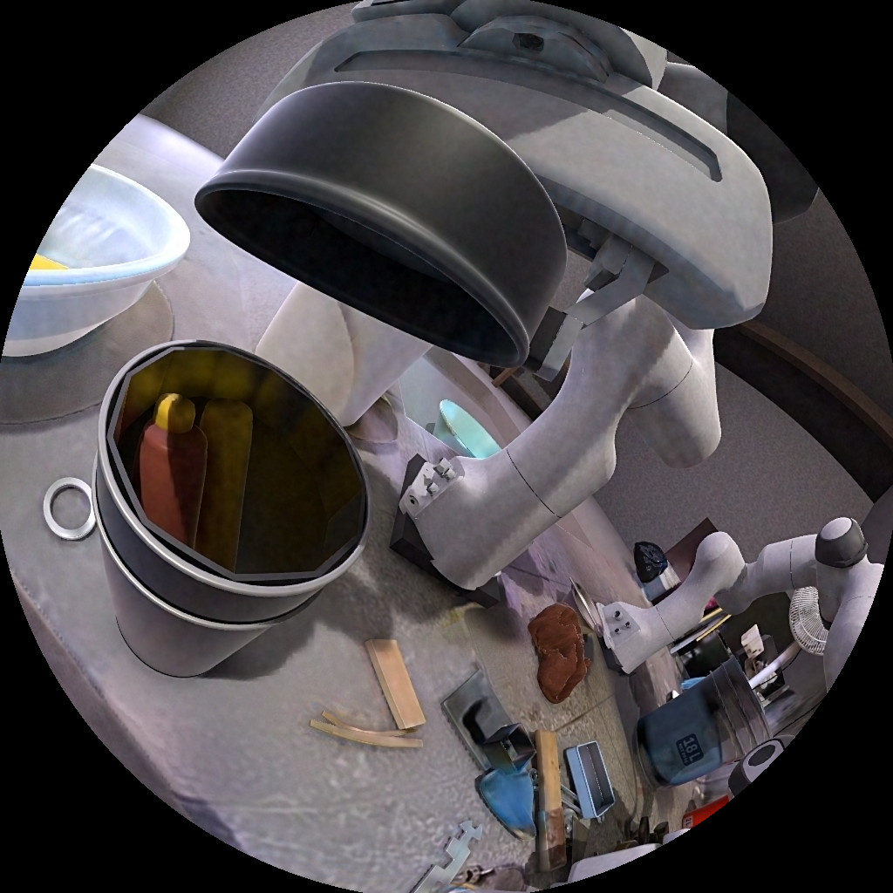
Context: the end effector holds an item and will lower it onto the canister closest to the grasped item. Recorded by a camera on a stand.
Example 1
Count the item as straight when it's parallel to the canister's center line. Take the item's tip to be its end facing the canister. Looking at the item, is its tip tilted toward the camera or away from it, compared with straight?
toward

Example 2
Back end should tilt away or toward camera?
toward

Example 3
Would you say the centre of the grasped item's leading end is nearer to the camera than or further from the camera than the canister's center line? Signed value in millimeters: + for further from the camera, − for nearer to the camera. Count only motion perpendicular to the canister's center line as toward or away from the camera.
11

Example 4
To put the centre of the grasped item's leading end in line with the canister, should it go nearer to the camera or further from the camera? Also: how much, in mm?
11 mm nearer

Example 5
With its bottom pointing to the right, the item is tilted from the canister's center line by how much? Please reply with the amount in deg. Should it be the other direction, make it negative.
12

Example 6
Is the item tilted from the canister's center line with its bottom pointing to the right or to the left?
right
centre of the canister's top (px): (253, 437)
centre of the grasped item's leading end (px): (354, 287)
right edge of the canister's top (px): (375, 510)
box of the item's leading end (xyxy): [193, 187, 524, 368]
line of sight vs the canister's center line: 50 degrees
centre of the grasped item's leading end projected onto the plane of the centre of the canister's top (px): (262, 413)
